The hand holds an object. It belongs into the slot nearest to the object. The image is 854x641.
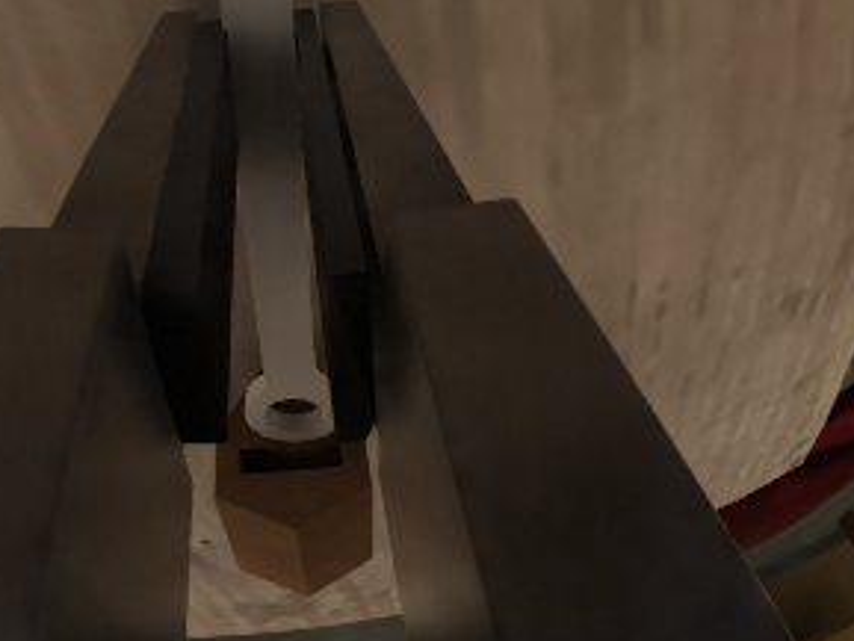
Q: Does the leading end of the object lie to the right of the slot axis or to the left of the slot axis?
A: Right

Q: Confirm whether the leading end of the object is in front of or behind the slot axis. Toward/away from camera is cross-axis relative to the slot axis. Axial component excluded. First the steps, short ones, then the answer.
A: Leading end at (296, 432), slot at (290, 458)
Gap along the axis ≈ 2.1 mm
Pushed straight in, it lands at (297, 440)
Its miss has a component of 17.0 px away from the viewer
Scale that way ≈ 4.83 px/mm
Offset = 17.0 / 4.83 = 3.5 mm
Answer: Behind

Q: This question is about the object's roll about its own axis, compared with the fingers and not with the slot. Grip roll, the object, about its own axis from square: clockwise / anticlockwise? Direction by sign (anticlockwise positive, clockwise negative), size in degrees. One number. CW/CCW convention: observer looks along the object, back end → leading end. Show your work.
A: Across its leading end, its midline runs from (269, 433) to (324, 432)
Square in the fingers, that would run from (269, 434) to (324, 430)
So it's rolled about 3° clockwise
Answer: -3

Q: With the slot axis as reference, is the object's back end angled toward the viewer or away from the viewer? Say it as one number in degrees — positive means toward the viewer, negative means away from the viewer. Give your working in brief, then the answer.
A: If it were straight, the object would be seen about 36° from end-on
It's seen about 35° from end-on
Its back end leans 36 - 35 = 1° toward the viewer, so its leading end points away from the viewer
Answer: 1

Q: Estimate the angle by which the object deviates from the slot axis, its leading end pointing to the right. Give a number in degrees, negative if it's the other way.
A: -1

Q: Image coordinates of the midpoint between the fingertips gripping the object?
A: (264, 73)

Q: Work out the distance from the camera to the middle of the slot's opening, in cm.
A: 11.7 cm

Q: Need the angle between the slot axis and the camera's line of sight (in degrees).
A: 34
